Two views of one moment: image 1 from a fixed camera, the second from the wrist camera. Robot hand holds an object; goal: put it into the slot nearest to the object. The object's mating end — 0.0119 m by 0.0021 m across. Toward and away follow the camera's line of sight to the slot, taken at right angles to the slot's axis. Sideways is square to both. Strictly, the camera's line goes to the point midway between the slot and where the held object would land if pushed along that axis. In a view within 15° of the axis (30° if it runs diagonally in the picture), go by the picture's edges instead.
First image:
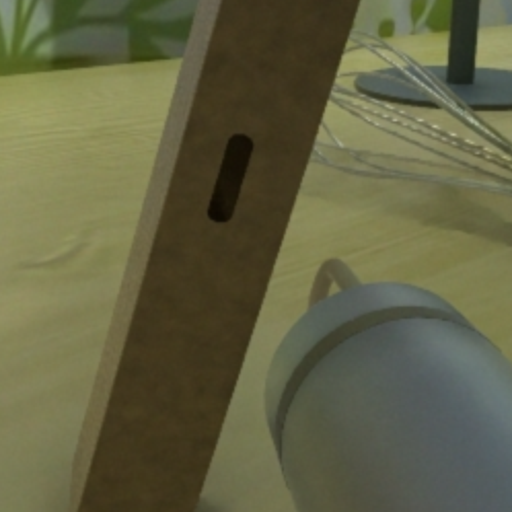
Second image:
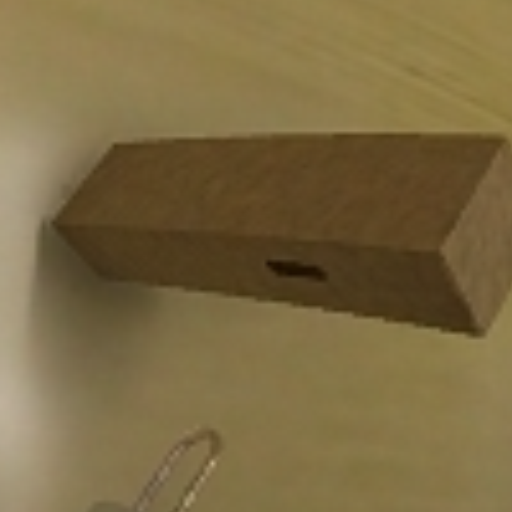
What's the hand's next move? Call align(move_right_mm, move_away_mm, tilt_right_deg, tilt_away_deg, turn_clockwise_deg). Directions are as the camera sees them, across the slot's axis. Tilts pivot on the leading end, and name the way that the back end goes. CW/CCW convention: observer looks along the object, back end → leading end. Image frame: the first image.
align(-3.2, -6.6, -1, 4, 6)
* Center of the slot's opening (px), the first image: [230, 179]
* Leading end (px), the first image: [316, 294]
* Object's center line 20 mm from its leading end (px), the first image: [368, 377]
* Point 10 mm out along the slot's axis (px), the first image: [240, 201]
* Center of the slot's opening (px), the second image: [295, 270]
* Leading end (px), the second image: [211, 428]
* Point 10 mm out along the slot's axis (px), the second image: [265, 314]
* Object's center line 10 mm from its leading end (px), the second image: [180, 477]
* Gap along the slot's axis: 30 mm
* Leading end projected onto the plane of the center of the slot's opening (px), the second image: [302, 295]
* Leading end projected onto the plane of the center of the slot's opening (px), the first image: [269, 207]
